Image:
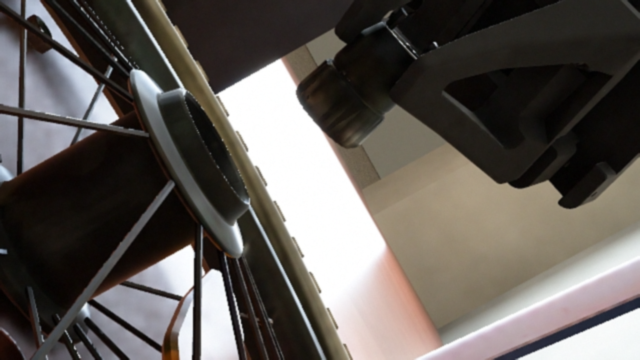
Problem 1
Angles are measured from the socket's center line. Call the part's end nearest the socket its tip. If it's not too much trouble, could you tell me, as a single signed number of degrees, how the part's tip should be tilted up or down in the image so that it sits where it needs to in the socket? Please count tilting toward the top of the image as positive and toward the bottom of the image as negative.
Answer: +14°
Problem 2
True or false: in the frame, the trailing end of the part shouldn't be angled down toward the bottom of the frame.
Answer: False
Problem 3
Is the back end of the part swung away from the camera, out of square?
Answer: No
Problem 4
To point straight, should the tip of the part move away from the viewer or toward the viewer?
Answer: toward
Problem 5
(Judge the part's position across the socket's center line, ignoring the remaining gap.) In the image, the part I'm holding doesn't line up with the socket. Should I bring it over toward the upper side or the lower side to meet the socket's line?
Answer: upper
